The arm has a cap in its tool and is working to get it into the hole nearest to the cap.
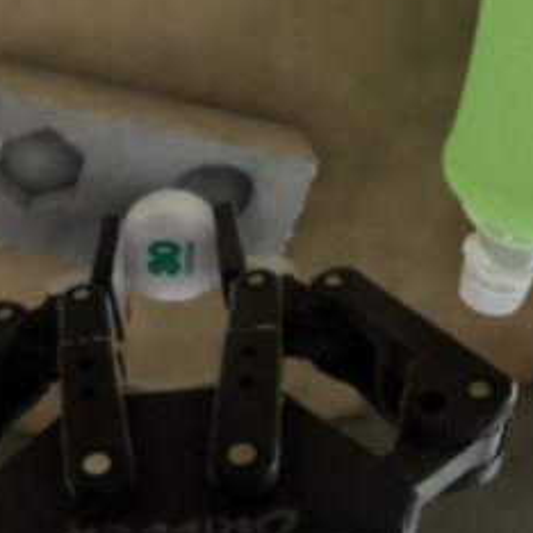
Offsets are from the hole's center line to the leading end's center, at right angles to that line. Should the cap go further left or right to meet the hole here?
right

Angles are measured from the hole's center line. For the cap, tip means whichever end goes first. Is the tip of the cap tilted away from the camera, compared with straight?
Yes

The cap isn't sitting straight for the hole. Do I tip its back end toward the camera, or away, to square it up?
Away

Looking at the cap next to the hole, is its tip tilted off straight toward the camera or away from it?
Its tip is tilted off away from the camera.
